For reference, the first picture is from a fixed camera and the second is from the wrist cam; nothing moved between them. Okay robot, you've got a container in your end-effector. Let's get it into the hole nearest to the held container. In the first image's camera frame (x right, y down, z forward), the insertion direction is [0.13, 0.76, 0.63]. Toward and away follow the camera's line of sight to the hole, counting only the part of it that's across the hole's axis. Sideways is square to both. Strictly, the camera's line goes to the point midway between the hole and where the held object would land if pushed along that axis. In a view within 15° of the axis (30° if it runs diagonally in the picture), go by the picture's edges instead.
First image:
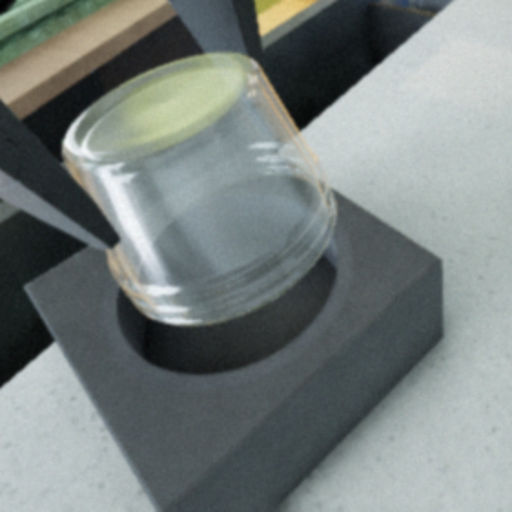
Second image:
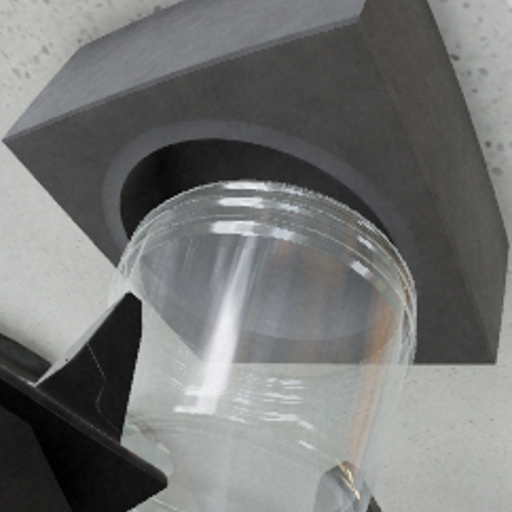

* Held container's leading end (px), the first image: (234,239)
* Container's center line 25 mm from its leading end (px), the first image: (208,190)
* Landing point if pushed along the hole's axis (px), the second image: (277,271)
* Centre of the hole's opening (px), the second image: (254,254)
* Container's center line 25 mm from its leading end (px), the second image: (251,364)
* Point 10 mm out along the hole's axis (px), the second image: (243,281)
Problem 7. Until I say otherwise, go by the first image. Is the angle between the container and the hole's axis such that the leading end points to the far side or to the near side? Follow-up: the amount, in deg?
8 degrees to the near side
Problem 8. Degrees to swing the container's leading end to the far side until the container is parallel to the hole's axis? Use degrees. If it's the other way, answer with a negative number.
8
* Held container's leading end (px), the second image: (269,294)
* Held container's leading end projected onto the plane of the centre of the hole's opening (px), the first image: (239,253)
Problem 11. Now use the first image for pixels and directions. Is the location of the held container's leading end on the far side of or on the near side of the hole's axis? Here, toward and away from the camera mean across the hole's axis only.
Far side
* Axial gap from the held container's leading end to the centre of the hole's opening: 8 mm
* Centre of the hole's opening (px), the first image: (228,270)
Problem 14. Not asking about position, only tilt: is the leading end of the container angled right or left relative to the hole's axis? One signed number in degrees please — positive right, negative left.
6
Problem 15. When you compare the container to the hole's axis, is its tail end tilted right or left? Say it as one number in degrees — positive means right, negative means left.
-6
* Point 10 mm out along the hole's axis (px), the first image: (221,253)
